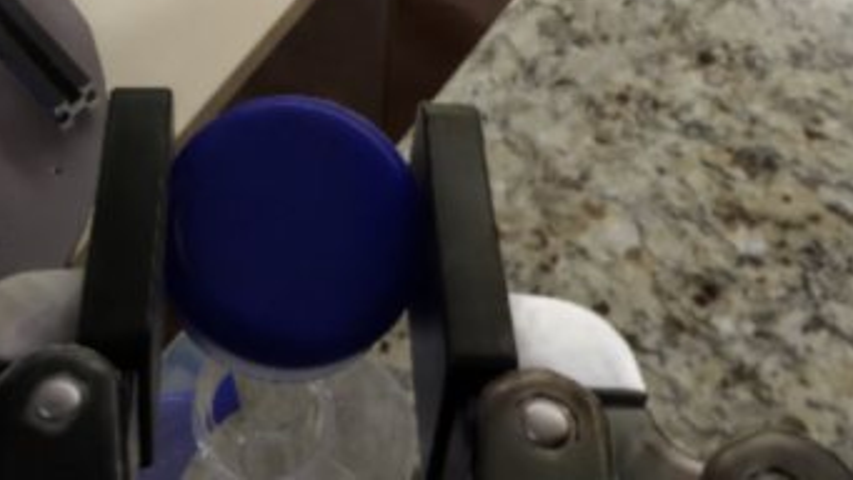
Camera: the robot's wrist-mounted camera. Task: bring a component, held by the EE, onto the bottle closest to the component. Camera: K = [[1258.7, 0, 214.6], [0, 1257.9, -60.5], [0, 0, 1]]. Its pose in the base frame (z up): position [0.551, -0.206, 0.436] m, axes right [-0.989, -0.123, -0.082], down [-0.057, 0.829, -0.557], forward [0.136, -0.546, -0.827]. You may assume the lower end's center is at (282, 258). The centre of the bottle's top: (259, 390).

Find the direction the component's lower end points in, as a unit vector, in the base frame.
[0.10, -0.15, -0.98]
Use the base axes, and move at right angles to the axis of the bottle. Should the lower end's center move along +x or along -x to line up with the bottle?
+x
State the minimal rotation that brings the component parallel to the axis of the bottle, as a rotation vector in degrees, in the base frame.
[9, 6, 0]
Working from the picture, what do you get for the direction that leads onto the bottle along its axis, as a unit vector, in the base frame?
[0.00, 0.00, -1.00]
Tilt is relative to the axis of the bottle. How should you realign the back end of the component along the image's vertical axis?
Tilt it up
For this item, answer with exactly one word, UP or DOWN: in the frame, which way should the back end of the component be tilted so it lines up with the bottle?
UP
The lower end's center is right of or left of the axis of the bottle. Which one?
right
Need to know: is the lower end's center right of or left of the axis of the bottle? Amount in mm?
right, 8 mm
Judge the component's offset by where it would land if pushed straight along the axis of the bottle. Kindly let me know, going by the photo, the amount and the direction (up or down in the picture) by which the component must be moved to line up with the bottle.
Up, 11 mm
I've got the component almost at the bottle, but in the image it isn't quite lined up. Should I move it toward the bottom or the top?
top
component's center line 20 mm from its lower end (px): (291, 224)
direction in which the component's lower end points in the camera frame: [0.00, 0.42, 0.91]
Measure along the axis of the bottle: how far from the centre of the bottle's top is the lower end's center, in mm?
Hard to tell when looking along the axis: about 82 to 110 mm. A look from the side would help.
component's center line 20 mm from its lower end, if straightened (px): (275, 196)
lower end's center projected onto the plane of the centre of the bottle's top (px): (303, 448)
